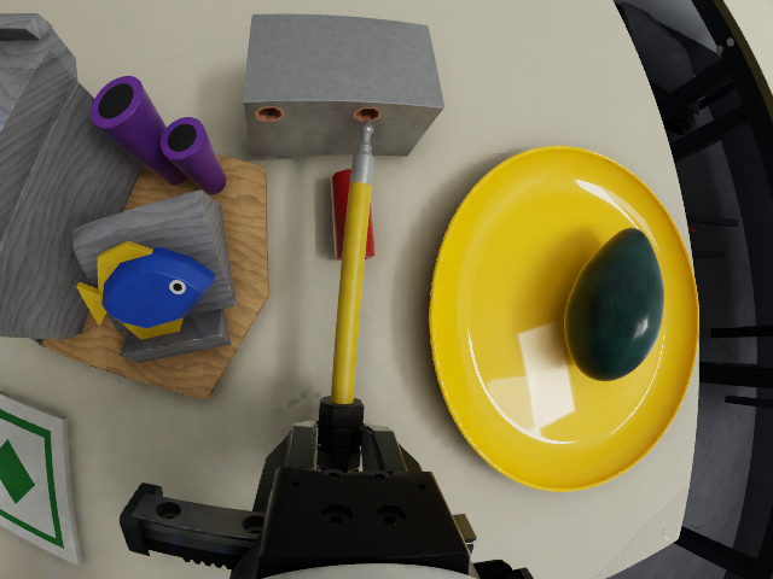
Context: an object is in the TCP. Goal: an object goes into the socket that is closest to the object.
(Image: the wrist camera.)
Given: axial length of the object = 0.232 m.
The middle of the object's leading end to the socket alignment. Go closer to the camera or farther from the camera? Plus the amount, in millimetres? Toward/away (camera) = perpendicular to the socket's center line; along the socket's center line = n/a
0 mm
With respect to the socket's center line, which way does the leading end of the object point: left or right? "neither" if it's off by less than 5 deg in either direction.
Right
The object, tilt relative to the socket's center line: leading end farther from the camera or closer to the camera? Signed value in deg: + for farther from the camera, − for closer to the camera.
-3
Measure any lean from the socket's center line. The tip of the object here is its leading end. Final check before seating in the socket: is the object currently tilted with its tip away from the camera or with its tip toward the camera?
It is tilted with its tip 3° toward the camera.
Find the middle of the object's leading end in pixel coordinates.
(367, 120)
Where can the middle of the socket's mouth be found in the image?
(367, 114)
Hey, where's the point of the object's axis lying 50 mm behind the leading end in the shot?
(355, 232)
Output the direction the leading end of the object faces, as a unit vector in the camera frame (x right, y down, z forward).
[0.09, -1.00, 0.03]
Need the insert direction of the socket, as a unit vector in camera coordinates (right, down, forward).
[-0.09, -0.99, 0.09]
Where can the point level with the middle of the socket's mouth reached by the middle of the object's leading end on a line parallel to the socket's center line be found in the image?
(367, 114)
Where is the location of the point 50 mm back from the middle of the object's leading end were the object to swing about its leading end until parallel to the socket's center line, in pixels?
(377, 230)
